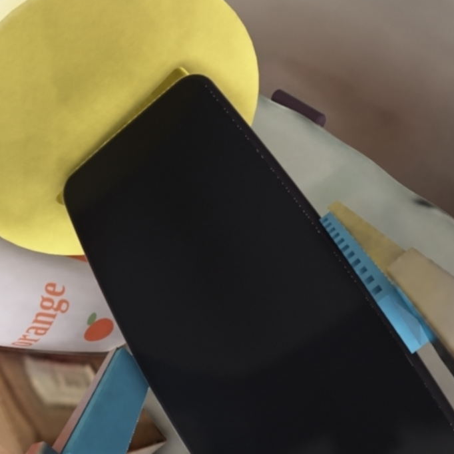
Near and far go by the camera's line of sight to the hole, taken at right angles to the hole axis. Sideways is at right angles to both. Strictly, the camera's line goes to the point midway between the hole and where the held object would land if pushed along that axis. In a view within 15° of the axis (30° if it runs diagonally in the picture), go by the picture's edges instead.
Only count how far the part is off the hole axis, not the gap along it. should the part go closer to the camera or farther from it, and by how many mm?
farther from the camera, 8.9 mm
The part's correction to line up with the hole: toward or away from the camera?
Away
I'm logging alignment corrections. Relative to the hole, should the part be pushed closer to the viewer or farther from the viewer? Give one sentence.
It should be pushed farther from the viewer.
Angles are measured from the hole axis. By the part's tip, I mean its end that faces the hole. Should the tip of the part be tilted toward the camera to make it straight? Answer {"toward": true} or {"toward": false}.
{"toward": false}
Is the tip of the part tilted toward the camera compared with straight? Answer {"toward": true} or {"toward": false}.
{"toward": true}
